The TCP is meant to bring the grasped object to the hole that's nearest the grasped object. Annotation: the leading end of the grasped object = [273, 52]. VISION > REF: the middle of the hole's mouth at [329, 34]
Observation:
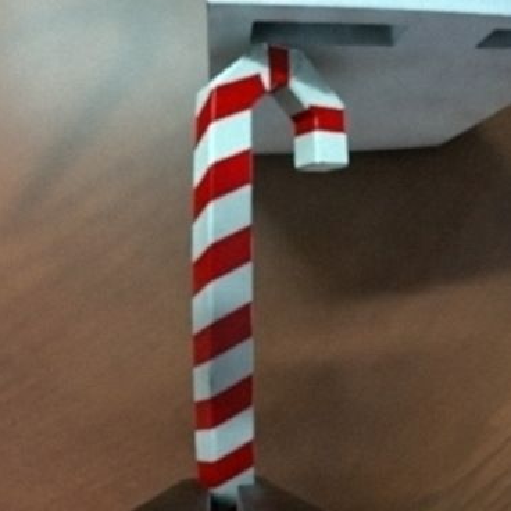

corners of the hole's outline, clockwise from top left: [252, 20], [410, 25], [393, 46], [248, 44]
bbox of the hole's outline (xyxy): [248, 20, 410, 46]
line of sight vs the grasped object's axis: 66°
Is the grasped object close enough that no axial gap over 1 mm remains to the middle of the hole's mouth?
yes
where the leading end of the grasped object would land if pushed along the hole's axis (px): [273, 48]
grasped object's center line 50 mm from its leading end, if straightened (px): [287, 362]
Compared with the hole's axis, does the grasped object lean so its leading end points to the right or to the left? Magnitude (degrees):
right, 2°
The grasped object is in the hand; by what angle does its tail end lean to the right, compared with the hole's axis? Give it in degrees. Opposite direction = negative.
-2
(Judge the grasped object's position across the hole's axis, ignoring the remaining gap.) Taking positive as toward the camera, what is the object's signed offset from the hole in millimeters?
-3.3 mm
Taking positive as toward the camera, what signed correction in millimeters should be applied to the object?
+3.3 mm
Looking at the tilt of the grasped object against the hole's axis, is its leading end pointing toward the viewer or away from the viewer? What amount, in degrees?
toward, 2°
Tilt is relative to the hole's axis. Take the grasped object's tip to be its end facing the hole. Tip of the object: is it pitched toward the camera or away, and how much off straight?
Toward, 2°
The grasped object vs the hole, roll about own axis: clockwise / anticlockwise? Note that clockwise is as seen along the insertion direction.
clockwise
